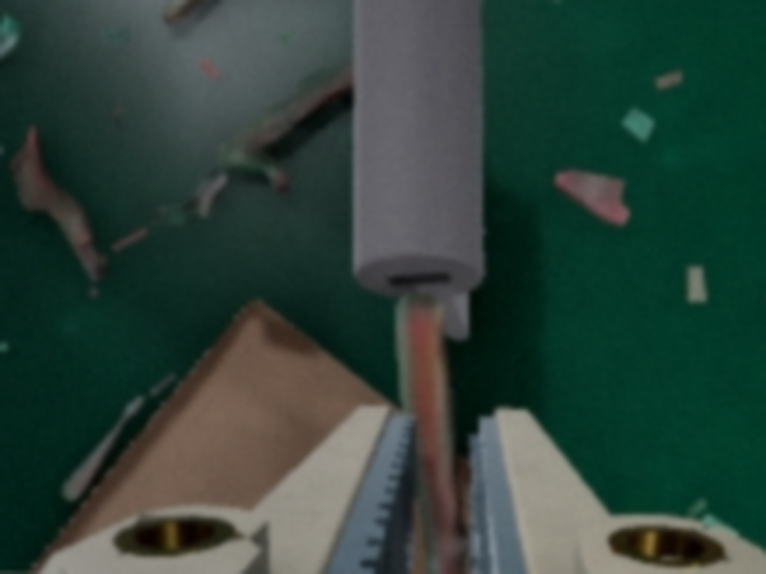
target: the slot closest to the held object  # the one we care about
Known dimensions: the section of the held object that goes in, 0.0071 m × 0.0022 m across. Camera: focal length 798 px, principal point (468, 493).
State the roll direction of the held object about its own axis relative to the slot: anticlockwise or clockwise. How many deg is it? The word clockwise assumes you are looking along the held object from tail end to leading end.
Hard to tell from this view: somewhere between 28° clockwise and 4° anticlockwise. A closer look or another angle would help.
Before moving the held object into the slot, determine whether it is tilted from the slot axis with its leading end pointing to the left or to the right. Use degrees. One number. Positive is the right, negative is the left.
-6
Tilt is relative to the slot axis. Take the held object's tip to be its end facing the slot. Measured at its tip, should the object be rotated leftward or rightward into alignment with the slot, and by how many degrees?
Rightward, 6°
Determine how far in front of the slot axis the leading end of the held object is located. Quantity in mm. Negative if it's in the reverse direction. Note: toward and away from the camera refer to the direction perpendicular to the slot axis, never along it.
1.7
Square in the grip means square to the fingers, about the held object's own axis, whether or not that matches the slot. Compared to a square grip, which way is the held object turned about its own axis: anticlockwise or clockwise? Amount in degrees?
Unclear from this view: somewhere between 6° clockwise and 26° anticlockwise. A closer look or another angle would help.
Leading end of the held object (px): (416, 290)
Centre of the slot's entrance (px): (419, 279)
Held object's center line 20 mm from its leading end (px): (431, 435)
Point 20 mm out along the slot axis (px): (420, 422)
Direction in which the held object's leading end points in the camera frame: [-0.11, -0.99, 0.06]
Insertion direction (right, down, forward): [-0.01, -1.00, 0.08]
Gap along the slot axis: 2.2 mm
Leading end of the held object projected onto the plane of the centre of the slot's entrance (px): (416, 275)
